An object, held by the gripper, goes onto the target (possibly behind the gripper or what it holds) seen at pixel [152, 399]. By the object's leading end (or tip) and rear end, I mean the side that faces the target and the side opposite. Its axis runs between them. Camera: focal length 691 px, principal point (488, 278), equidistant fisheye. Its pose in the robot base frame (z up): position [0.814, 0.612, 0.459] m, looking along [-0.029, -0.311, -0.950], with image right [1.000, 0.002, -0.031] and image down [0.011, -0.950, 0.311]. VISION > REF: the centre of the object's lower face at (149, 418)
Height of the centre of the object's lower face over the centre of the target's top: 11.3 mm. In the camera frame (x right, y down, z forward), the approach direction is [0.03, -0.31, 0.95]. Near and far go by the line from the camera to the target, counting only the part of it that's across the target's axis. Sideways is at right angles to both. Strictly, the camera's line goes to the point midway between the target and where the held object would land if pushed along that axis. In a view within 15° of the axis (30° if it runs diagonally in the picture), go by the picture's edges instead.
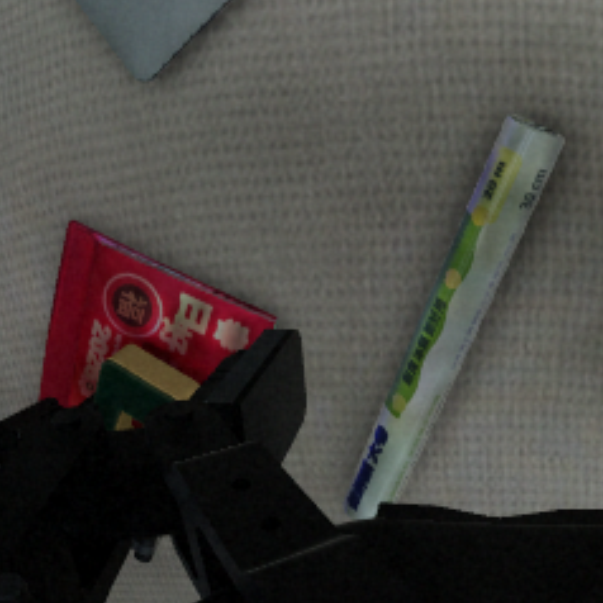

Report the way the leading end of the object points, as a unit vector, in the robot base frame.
[0.10, 0.00, -1.00]
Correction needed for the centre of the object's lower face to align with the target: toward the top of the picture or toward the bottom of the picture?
up
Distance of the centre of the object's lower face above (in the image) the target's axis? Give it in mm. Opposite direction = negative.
-8
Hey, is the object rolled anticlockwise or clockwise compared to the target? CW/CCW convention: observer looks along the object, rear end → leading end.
clockwise
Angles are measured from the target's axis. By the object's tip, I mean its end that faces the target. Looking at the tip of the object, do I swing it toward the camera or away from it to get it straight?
Away
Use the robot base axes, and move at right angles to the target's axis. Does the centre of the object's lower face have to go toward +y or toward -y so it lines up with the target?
+y
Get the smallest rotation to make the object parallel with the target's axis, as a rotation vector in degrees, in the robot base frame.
[0, 6, 0]
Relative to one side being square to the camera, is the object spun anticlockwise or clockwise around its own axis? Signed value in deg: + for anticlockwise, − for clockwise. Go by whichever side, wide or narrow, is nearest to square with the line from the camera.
23
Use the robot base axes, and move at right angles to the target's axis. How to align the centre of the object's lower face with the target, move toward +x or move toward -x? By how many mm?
Hard to tell from this view: probably between 7 mm -x and 4 mm +x. A closer look or another angle would help.
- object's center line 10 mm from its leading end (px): (142, 424)
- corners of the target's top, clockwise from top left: (95, 238), (275, 323), (212, 534), (61, 457)
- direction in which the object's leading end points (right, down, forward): [0.13, -0.31, 0.94]
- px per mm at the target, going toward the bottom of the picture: 1.3
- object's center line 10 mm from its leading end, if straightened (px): (144, 424)
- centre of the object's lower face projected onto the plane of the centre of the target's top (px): (156, 411)
